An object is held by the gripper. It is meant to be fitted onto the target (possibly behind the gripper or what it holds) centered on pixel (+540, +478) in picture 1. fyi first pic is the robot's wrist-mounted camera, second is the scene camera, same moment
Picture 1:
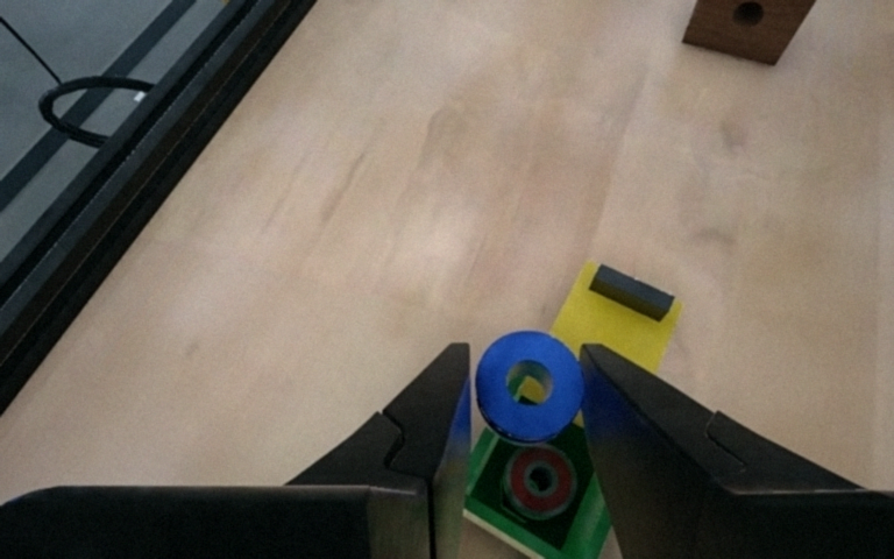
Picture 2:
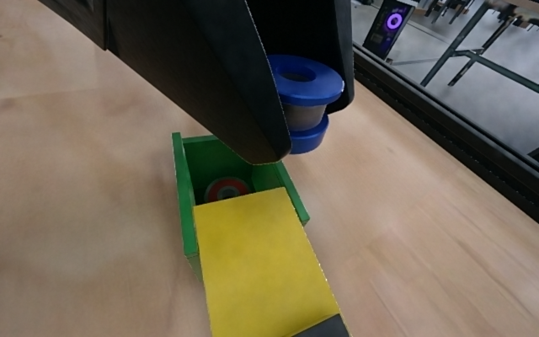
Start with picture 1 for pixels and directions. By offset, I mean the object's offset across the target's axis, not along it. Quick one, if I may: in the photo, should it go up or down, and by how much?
Down, 12 mm

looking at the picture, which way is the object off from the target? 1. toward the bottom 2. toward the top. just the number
2

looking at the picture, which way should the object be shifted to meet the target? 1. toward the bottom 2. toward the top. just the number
1

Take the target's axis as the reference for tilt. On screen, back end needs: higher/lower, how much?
Higher, 5°

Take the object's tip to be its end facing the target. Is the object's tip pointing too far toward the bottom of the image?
No

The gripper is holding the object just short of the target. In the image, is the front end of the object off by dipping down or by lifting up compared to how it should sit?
up

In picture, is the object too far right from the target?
No

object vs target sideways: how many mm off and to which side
7 mm, left
